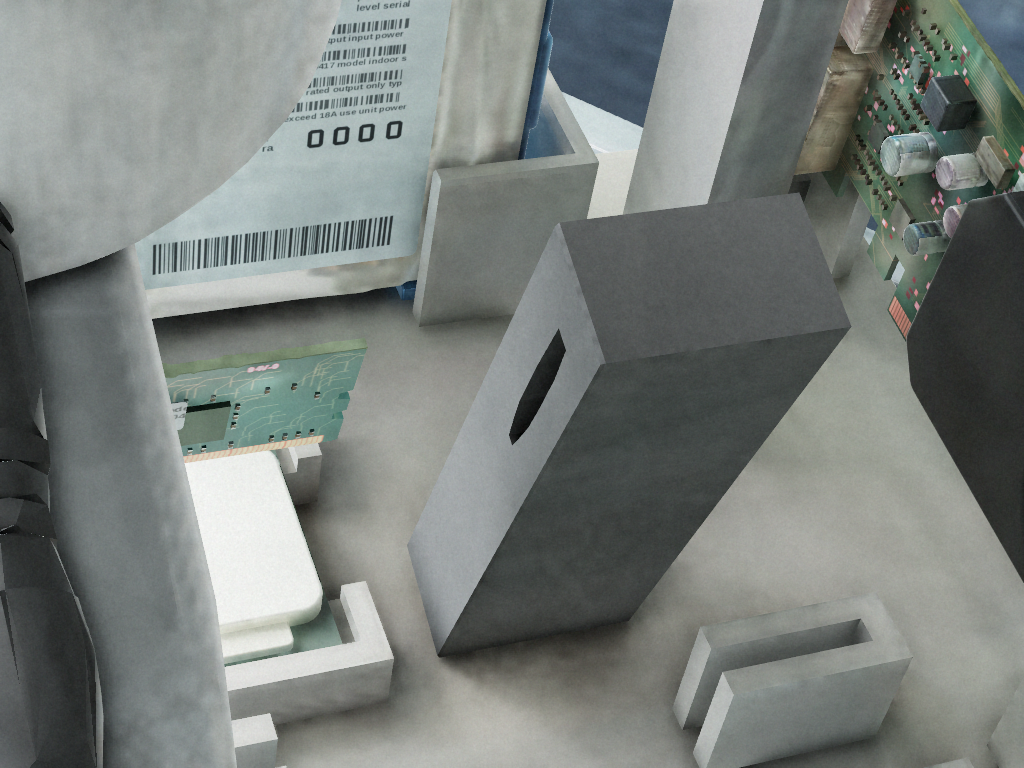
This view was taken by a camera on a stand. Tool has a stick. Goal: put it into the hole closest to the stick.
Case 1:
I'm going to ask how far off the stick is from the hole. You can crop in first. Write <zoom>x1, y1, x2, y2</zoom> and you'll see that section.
<zoom>100, 160, 650, 710</zoom>
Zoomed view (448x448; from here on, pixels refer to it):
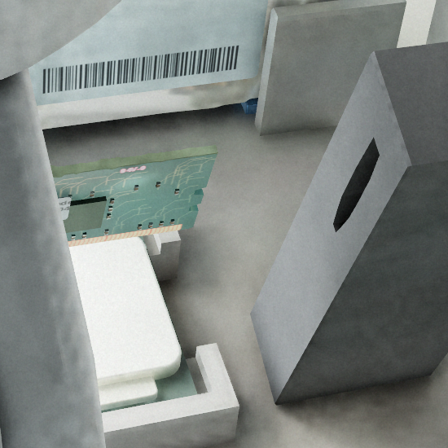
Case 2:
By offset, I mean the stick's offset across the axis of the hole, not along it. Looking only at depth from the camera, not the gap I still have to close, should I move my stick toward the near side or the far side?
Toward the near side.
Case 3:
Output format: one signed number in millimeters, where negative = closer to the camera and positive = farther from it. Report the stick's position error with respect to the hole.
13.7
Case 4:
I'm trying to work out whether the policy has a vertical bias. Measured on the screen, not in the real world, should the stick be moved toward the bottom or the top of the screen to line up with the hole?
Bottom
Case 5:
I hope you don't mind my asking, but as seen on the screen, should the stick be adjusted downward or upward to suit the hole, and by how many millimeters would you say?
Downward, 4.3 mm
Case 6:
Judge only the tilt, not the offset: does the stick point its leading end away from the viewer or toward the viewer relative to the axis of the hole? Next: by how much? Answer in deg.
1° toward
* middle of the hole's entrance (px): (354, 189)
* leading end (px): (204, 188)
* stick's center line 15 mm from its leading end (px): (124, 200)
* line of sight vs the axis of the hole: 71°
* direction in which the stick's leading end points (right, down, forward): [0.94, -0.14, 0.31]
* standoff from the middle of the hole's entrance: 24.2 mm
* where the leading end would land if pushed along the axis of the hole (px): (327, 170)
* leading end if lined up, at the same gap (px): (226, 209)
